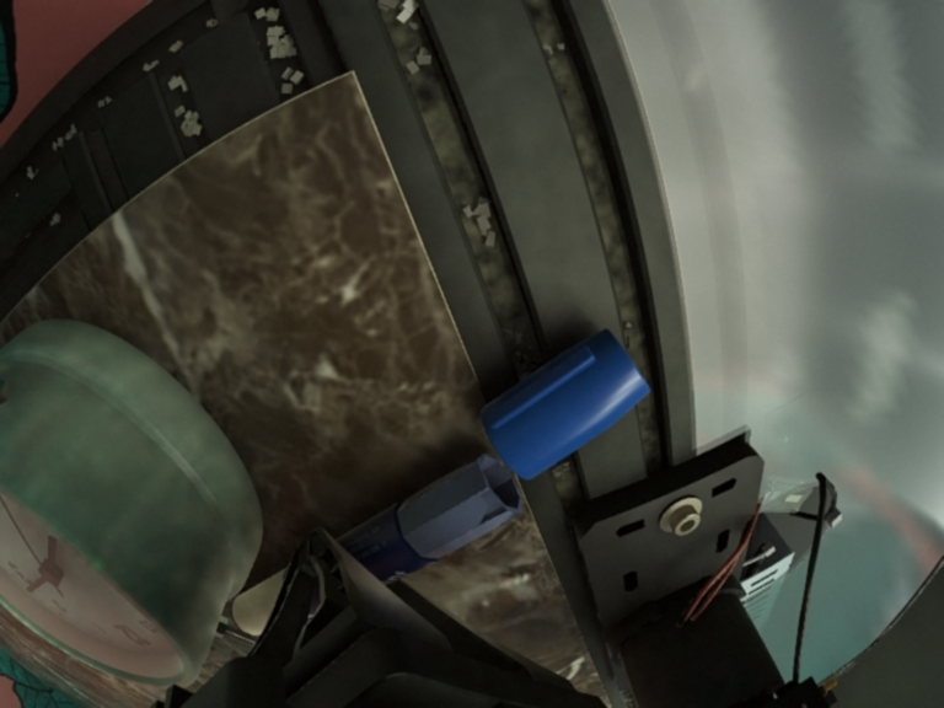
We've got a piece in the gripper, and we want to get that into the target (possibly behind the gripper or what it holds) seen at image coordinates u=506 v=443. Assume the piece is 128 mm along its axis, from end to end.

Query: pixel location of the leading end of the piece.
(501, 481)
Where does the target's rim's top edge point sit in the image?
(485, 410)
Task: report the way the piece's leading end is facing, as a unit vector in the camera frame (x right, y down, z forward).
[0.77, -0.58, -0.26]
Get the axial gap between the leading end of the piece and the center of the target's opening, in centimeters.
0.7
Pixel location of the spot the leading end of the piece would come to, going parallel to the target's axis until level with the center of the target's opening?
(524, 467)
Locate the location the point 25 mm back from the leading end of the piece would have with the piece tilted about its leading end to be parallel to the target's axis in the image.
(426, 526)
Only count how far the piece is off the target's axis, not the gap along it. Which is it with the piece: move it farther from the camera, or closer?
Move it closer to the camera, 2 mm.
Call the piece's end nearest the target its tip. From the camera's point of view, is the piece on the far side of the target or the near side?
The far side
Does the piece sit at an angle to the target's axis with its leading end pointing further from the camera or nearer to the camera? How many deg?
2 degrees nearer
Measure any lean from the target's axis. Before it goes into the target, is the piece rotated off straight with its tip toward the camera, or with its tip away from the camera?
It's rotated with its tip toward the camera.
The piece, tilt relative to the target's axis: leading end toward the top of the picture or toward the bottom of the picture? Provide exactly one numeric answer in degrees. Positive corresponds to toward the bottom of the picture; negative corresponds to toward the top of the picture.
0
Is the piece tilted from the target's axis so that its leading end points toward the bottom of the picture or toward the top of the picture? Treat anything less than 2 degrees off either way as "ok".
ok
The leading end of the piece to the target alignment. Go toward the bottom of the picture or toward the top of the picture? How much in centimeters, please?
0.7 cm up
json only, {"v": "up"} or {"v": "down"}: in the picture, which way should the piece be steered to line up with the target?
{"v": "up"}
